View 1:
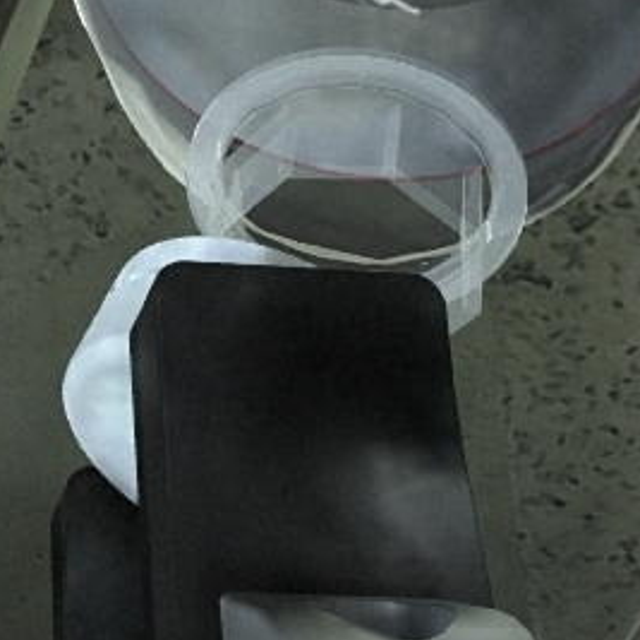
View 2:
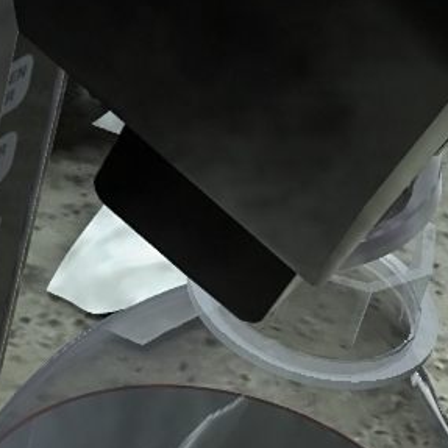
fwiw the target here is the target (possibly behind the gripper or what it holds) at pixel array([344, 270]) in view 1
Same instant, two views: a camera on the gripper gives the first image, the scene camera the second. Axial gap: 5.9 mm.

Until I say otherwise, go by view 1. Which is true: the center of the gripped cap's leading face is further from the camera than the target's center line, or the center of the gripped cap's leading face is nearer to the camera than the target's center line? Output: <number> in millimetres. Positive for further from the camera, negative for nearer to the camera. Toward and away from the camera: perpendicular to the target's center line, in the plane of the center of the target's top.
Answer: 5

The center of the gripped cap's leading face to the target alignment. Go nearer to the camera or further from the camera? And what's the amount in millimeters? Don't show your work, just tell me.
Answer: 5 mm nearer

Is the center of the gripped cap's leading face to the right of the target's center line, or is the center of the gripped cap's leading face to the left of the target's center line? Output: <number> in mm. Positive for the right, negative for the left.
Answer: -4

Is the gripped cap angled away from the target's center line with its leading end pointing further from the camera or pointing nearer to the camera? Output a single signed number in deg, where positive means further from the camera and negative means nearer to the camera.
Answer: -12.2

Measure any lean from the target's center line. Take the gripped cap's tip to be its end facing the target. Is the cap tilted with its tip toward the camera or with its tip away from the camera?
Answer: It's tilted 12.2° with its tip toward the camera.

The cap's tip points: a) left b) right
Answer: b

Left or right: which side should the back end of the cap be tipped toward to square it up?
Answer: Right
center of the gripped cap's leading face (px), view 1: (278, 355)
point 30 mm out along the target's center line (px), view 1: (306, 571)
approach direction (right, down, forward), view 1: [0.15, -0.61, 0.78]
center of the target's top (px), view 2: (341, 223)
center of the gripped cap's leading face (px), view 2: (308, 186)
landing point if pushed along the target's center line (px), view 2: (293, 230)
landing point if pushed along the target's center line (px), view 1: (287, 304)

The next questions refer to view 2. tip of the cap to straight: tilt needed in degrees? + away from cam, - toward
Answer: -10.7°

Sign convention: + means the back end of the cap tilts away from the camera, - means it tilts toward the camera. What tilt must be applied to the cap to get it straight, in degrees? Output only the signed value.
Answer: +10.7
